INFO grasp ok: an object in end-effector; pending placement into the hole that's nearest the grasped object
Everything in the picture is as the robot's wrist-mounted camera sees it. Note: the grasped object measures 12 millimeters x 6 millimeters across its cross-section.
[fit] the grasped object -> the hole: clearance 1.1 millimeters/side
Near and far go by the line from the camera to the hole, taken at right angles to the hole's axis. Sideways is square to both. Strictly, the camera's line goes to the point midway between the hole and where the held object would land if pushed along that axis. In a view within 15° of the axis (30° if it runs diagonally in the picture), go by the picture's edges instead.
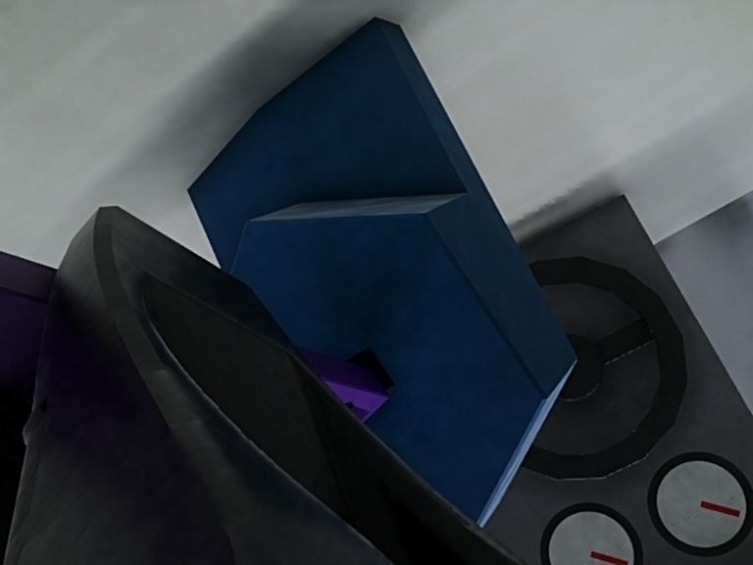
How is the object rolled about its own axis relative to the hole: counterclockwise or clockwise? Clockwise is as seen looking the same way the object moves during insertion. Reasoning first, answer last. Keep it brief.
Across its leading end, its midline runs from x=327, y=433 to x=380, y=382
Matched to the hole, that would run from x=323, y=424 to x=385, y=390
So it's rolled about 15° counterclockwise
Answer: Counterclockwise

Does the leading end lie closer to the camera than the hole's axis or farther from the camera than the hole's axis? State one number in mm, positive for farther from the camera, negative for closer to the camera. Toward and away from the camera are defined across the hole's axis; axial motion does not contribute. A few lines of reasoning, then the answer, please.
Leading end at x=353, y=408, hole at x=352, y=387
Gap along the axis ≈ 3.6 mm
Pushed straight in, it lands at x=364, y=399
Its miss has a component of 2.5 px closer to the camera
Scale that way ≈ 5.07 px/mm
Offset = 2.5 / 5.07 = 0.5 mm
Answer: -0.5

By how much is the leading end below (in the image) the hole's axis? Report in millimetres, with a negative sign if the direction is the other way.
2.7

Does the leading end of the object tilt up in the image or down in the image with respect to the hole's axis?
Down

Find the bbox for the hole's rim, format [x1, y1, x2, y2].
[308, 346, 398, 427]

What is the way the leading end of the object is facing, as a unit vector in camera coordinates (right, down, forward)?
[0.50, 0.25, 0.83]

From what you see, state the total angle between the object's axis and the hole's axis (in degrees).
29°
